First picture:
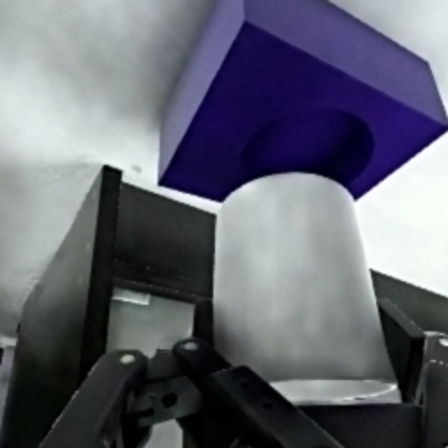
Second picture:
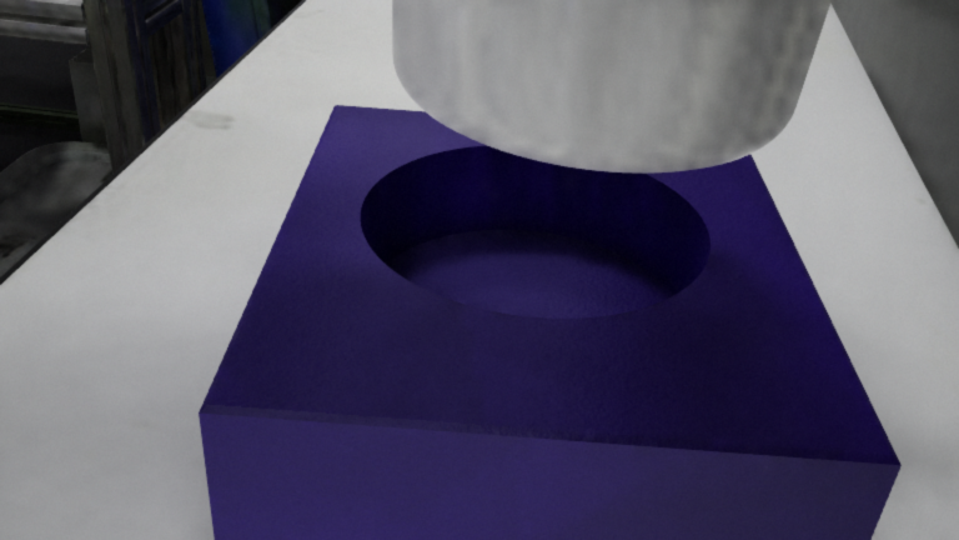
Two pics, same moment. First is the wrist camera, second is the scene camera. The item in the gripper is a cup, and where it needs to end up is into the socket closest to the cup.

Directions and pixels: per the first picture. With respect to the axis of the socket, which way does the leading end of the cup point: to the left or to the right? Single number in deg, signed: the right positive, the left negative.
1
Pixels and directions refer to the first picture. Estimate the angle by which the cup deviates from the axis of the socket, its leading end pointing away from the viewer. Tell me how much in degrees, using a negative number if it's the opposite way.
-1
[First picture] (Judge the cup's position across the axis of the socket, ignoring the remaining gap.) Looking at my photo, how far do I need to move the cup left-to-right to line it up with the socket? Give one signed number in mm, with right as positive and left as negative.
+12.9 mm
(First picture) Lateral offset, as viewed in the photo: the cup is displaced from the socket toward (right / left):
Left
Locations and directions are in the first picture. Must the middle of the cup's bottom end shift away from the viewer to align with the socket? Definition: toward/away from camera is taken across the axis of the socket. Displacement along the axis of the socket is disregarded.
yes
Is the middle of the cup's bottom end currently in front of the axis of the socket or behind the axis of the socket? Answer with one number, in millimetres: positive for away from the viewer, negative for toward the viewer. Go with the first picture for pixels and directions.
-3.7
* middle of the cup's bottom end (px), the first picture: [283, 212]
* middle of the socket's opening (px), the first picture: [305, 161]
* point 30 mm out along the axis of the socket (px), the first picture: [312, 212]
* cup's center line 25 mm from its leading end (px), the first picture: [288, 260]
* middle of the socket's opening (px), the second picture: [535, 218]
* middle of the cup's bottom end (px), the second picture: [588, 95]
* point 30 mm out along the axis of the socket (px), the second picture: [551, 66]
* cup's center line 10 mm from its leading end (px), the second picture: [597, 35]
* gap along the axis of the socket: 30.0 mm
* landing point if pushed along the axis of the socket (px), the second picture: [567, 253]
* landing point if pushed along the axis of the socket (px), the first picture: [278, 161]
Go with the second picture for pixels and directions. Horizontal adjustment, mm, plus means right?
-6.6 mm
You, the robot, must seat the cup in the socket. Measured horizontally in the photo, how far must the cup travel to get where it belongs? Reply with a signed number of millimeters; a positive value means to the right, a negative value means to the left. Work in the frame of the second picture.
-6.6 mm
